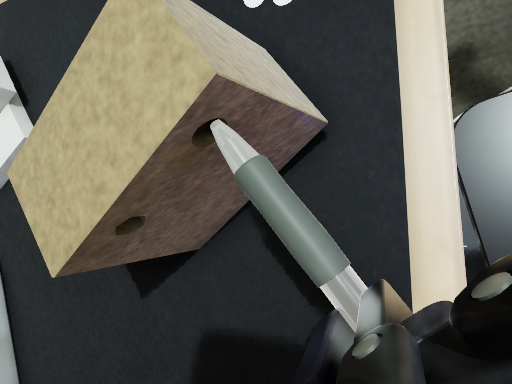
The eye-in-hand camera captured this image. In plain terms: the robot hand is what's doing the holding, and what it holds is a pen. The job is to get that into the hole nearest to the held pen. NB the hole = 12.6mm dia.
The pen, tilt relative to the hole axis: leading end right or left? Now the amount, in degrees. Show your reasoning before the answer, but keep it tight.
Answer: Leading end at x=215, y=123
50 mm back along its center line: x=320, y=260
If it were straight, that would be at x=315, y=263
The difference has a component of 5.5 px right
At about 3.85 px/mm, that's 5.5 / 3.85 = 1.4 mm
Its rear end leans asin(1.4 / 50) = 2° that way, so its leading end points left
Final answer: left, 2°

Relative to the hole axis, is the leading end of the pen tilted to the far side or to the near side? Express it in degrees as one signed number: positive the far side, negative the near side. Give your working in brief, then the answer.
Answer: If it were straight, the pen would be seen about 58° from end-on
It's seen about 64° from end-on
Its rear end leans 64 - 58 = 6° to the far side, so its leading end points to the near side
Final answer: -6

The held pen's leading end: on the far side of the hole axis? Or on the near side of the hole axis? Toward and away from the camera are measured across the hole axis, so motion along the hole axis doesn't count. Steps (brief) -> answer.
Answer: Leading end at x=215, y=123, hole at x=209, y=133
Gap along the axis ≈ 0.5 mm
Pushed straight in, it lands at x=214, y=122
Its miss has a component of 6.0 px to the near side
Scale that way ≈ 1.76 px/mm
Offset = 6.0 / 1.76 = 3.4 mm
Final answer: near side
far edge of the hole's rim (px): x=215, y=141
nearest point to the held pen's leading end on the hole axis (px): x=210, y=134
